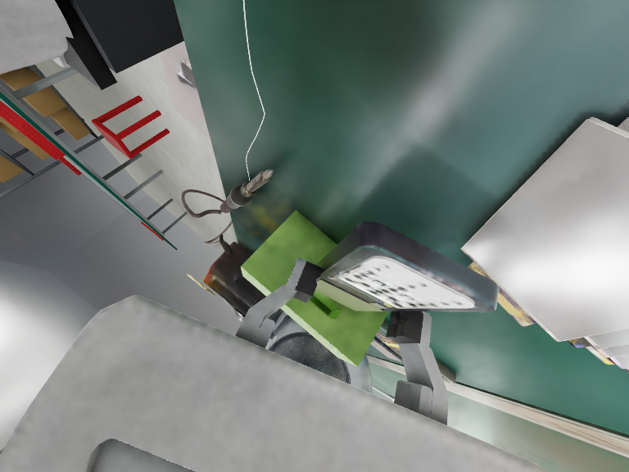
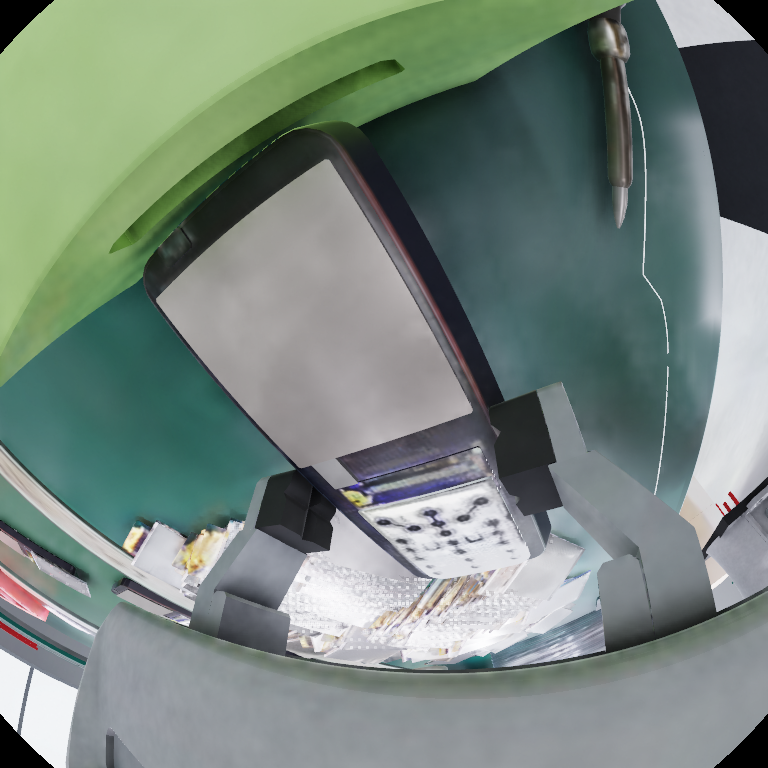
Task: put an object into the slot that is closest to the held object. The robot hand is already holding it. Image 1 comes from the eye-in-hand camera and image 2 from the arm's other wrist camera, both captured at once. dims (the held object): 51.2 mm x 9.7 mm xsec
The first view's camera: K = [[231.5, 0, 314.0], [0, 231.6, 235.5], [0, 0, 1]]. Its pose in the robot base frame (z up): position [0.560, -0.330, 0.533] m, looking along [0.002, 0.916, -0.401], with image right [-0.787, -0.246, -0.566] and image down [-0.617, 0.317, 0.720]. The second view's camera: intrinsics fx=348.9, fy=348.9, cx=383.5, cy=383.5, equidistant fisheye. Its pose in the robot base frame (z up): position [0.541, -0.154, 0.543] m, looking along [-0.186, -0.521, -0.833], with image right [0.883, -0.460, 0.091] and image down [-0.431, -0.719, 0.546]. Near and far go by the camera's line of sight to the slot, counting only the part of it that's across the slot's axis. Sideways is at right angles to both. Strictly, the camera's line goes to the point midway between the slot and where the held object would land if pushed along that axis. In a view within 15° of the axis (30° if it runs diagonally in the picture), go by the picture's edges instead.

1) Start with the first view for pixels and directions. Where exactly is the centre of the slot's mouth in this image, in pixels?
[313, 294]
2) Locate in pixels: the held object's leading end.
[330, 293]
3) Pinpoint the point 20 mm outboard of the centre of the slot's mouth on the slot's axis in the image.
[320, 292]
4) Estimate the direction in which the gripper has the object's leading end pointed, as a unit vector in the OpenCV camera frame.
[-0.18, 0.30, 0.94]
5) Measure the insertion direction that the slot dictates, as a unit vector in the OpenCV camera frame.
[-0.25, 0.32, 0.92]
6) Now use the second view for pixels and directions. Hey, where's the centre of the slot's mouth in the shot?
[245, 143]
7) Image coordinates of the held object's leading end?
[217, 192]
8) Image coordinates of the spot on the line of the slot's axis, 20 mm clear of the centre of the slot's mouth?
[314, 253]
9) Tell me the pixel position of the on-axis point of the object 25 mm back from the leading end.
[295, 304]
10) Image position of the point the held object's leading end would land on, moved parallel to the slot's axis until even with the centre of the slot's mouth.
[211, 183]
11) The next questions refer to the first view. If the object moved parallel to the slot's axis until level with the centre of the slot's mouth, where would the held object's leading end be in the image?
[329, 293]
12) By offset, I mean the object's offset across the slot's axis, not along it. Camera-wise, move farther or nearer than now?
Nearer
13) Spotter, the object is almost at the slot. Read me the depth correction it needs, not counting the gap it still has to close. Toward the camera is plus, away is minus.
+13 mm
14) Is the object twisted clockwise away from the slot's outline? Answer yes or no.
No
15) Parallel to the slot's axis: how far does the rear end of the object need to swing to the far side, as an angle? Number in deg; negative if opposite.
+4
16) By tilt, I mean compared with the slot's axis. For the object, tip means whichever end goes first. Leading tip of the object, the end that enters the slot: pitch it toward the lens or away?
Toward the lens
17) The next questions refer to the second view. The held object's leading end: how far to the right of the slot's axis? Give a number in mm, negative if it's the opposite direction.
-8
